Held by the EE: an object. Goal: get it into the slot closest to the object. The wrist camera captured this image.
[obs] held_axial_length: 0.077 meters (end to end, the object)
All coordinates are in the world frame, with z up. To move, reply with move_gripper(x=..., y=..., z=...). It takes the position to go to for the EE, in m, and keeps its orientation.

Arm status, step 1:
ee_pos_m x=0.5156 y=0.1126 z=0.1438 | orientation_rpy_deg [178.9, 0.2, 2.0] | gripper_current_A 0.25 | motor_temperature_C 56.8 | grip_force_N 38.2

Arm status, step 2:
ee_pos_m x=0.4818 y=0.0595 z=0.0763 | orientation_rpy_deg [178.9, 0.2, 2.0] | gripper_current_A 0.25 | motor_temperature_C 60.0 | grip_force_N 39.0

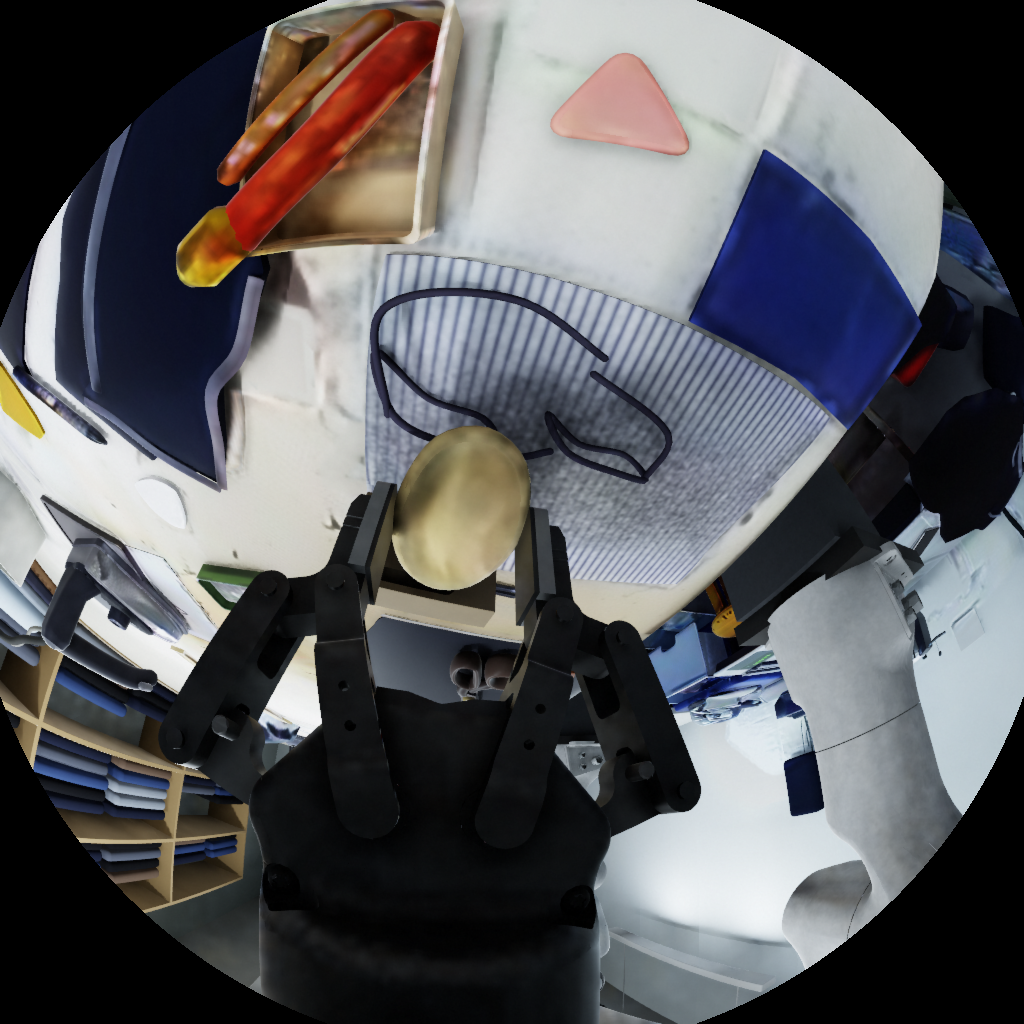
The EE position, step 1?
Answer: x=0.5156 y=0.1126 z=0.1438
